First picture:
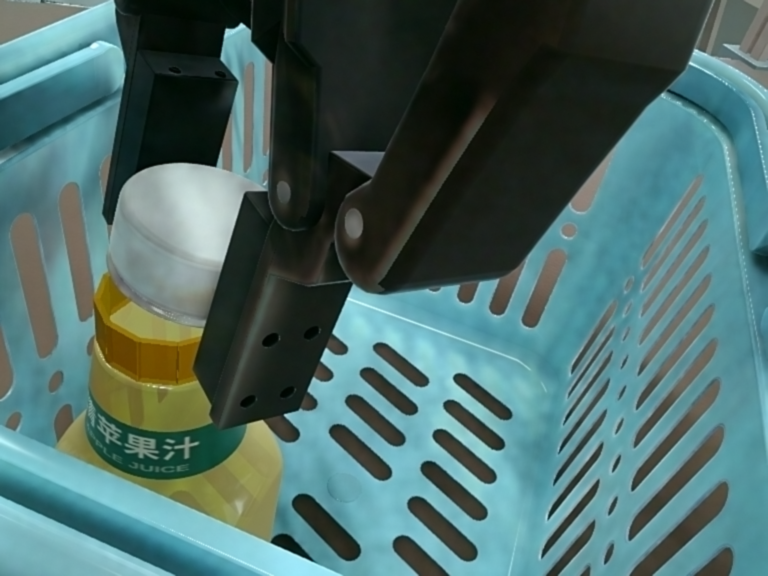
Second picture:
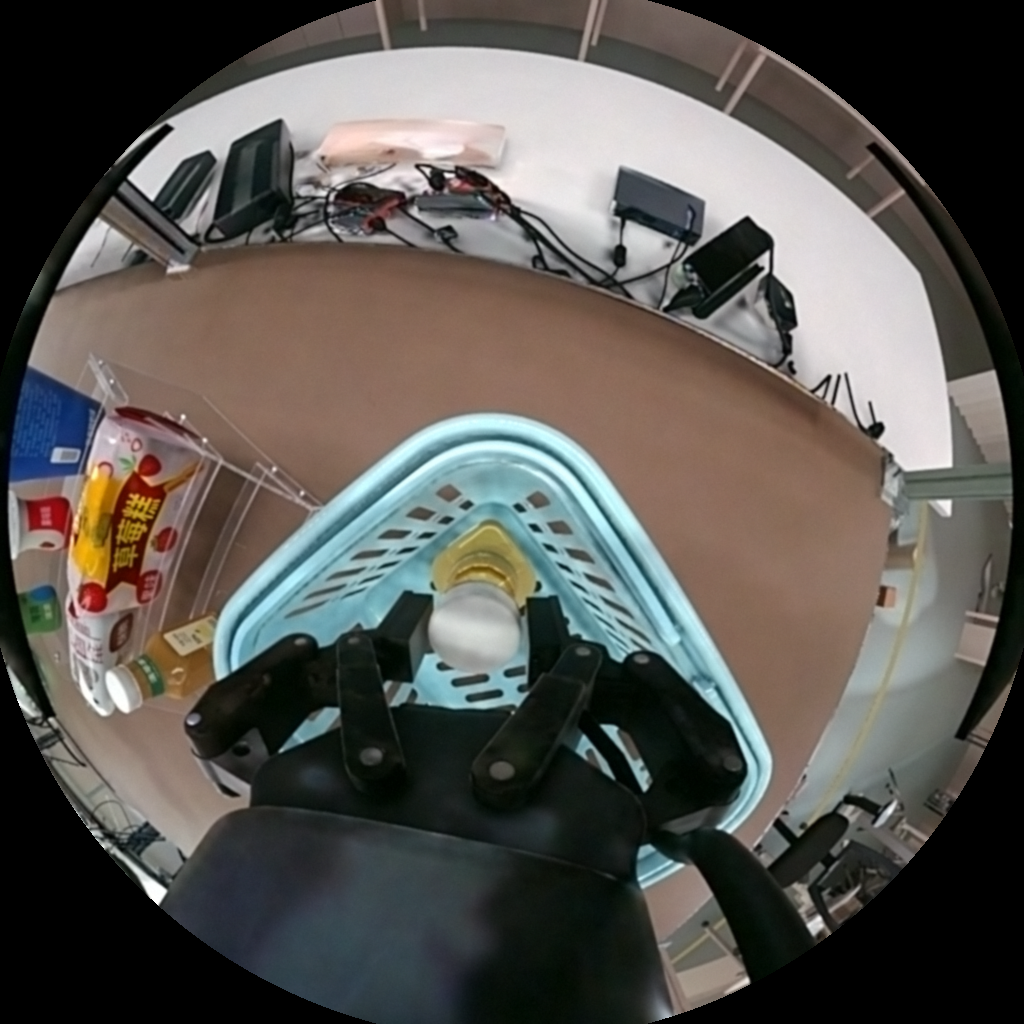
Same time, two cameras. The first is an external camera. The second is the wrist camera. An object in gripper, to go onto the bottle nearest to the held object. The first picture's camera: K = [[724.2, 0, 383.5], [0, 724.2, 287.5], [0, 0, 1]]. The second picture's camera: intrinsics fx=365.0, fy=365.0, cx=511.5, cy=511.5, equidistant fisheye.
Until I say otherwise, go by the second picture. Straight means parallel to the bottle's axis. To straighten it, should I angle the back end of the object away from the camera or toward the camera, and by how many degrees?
Toward the camera, 9 degrees
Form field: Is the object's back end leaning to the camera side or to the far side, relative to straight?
The back end leans 9° to the far side.
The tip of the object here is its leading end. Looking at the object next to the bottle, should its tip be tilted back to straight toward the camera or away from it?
Its tip should be tilted back away from the camera.
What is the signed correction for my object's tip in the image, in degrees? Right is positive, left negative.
-2°
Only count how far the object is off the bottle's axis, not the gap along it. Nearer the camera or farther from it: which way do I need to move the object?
Nearer the camera.
